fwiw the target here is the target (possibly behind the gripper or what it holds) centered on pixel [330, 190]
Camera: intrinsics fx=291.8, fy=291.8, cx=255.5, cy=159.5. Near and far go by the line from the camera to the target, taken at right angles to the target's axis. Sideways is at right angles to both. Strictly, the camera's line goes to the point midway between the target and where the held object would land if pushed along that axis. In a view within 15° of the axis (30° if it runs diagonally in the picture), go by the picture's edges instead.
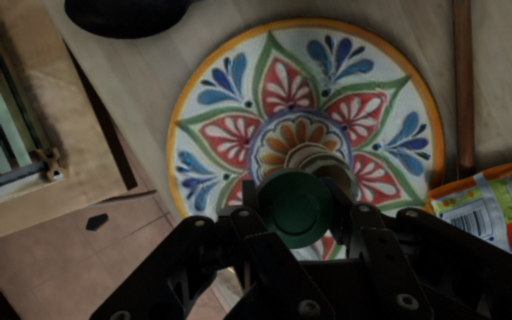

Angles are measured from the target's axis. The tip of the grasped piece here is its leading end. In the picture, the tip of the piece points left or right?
left

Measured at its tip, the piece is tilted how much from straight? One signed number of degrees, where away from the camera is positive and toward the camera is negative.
-3.9°

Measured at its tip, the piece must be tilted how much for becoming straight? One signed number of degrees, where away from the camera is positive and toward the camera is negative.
+3.9°

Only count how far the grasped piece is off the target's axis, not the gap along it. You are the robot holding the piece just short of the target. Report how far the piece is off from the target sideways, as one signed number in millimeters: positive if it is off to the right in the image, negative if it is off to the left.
-23.9 mm
